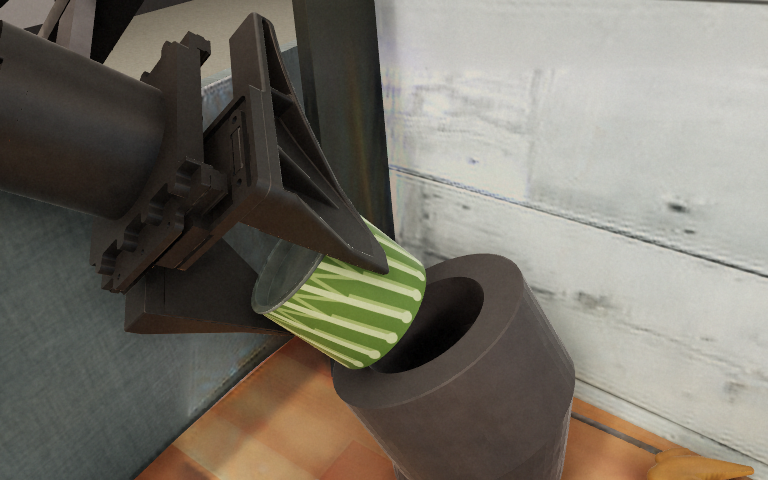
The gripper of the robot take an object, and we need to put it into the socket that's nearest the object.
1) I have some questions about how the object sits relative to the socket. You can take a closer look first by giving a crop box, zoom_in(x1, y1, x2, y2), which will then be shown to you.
zoom_in(230, 140, 560, 470)
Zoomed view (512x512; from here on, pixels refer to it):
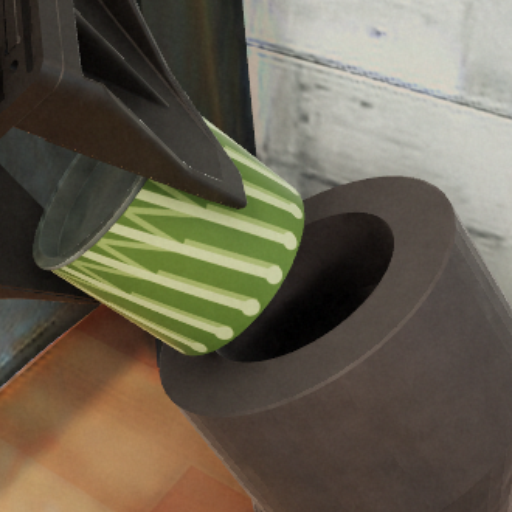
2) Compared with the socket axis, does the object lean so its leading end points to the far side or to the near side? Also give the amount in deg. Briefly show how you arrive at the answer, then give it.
If it were straight, the object would be seen about 65° from end-on
It's seen about 62° from end-on
Its back end leans 65 - 62 = 3° to the near side, so its leading end points to the far side
So: far side, 3°
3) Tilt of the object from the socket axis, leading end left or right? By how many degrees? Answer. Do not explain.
right, 17°
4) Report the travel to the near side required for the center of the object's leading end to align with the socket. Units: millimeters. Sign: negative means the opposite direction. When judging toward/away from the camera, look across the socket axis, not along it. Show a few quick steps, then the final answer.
Leading end at (233, 266), socket at (298, 282)
Gap along the axis ≈ 14.0 mm
Pushed straight in, it lands at (256, 296)
Its miss has a component of 13.3 px to the far side
Scale that way ≈ 1.44 px/mm
Offset = 13.3 / 1.44 = 9.2 mm
So: 9.2
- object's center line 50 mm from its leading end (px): (116, 183)
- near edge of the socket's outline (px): (334, 328)
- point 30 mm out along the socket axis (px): (250, 213)
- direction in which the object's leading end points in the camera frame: [0.72, 0.56, 0.40]
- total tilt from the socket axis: 17°
